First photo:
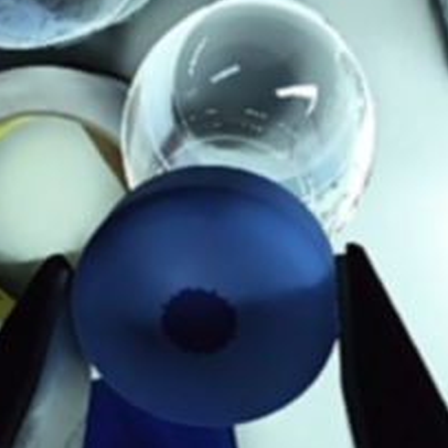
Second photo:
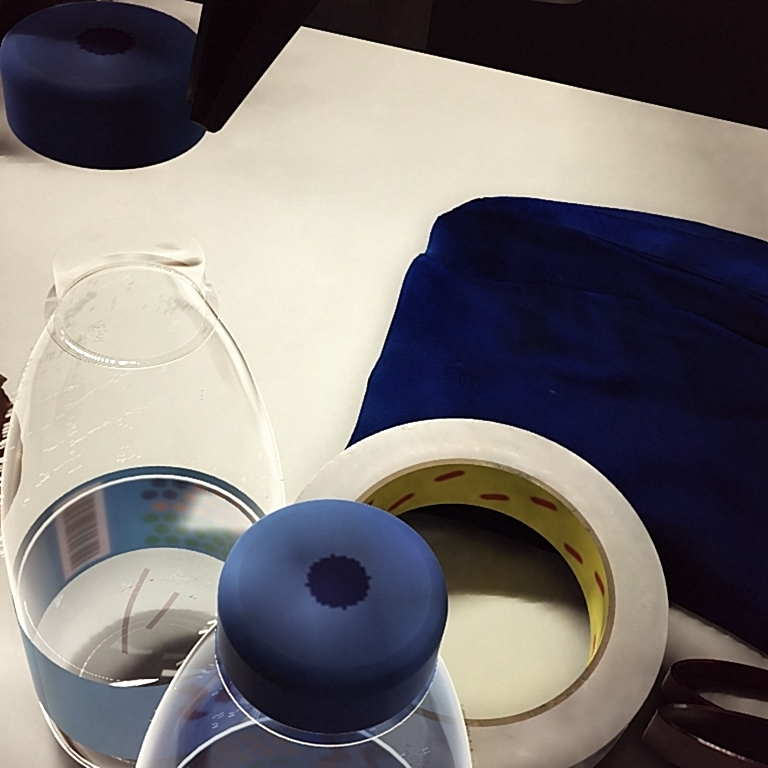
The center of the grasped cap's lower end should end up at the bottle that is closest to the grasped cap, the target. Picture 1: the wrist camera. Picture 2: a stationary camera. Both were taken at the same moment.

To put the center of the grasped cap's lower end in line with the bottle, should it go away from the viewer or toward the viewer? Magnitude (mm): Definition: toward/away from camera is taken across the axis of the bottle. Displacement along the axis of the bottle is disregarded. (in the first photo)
Away, 1.7 mm
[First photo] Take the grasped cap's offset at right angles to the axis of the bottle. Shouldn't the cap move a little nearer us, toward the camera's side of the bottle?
No
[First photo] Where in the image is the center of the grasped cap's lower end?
(213, 280)
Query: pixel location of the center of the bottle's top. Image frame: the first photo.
(231, 198)
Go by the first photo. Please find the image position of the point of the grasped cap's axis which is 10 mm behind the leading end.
(203, 313)
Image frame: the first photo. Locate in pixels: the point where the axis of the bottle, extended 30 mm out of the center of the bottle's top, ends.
(215, 259)
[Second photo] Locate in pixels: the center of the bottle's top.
(132, 305)
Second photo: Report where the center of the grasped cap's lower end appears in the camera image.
(110, 115)
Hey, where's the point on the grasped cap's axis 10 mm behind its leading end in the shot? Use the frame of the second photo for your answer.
(107, 58)
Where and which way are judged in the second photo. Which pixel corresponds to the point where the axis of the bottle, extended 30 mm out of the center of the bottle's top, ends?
(123, 170)
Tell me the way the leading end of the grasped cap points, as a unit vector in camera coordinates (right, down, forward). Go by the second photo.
[-0.13, 0.70, 0.70]
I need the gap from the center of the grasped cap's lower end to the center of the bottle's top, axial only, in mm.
41.0 mm
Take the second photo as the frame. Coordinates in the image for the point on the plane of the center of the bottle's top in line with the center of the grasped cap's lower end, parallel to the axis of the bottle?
(124, 308)
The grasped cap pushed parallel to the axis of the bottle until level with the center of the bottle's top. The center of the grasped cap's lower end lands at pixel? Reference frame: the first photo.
(235, 190)
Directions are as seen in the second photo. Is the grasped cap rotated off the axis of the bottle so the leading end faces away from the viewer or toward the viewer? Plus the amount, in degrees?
Away, 0.6 degrees
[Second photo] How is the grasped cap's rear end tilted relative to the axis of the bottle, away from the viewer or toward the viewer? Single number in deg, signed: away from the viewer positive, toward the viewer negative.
-0.6
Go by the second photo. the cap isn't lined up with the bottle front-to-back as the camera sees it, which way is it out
forward, toward the camera
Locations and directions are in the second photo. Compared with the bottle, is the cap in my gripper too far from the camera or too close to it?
It's too close to the camera.
